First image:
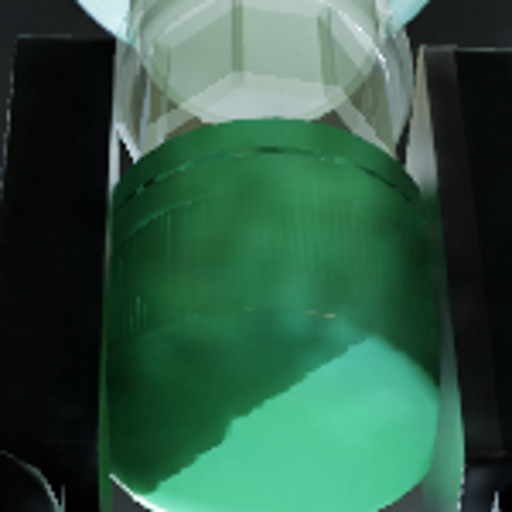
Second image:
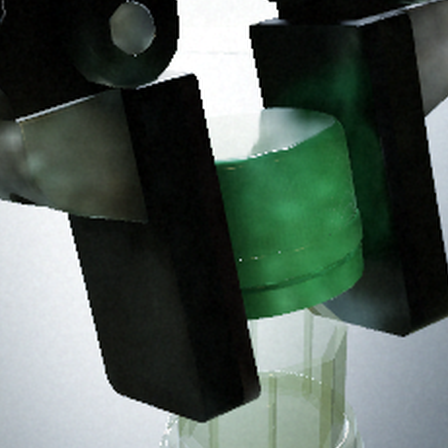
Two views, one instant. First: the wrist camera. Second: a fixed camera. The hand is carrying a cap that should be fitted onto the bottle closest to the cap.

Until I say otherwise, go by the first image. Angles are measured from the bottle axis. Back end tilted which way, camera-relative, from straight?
Away from the camera.

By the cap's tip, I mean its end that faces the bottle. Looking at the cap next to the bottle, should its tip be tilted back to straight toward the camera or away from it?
Its tip should be tilted back away from the camera.

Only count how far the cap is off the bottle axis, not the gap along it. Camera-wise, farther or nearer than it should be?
Farther

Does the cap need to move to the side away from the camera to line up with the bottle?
No
